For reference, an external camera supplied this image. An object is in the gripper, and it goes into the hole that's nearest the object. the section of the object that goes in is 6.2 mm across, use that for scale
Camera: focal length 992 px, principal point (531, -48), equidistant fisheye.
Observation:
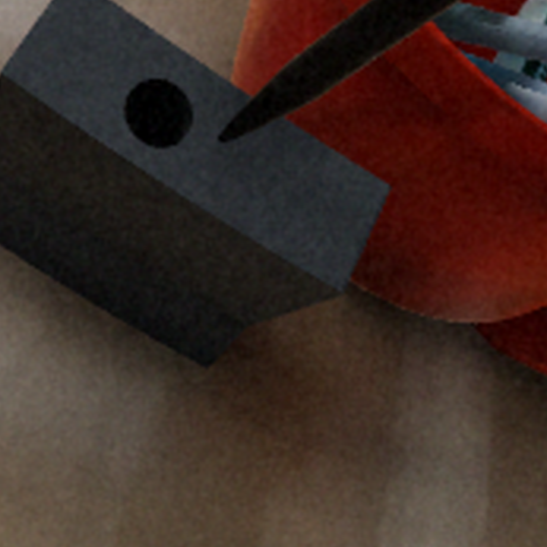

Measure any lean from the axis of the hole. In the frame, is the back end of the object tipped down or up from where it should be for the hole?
up
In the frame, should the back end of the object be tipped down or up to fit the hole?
down
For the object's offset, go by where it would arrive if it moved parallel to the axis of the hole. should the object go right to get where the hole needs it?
no
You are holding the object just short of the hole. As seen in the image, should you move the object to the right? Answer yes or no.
No
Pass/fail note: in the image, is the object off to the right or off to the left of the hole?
Off to the right
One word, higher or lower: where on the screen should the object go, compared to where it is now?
higher
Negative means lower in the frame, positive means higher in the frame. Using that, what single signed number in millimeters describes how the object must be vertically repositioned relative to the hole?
+2.3 mm
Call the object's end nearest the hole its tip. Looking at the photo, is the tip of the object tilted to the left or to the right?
To the left.
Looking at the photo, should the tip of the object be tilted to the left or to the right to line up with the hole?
To the right.
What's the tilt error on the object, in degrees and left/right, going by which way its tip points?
12° left
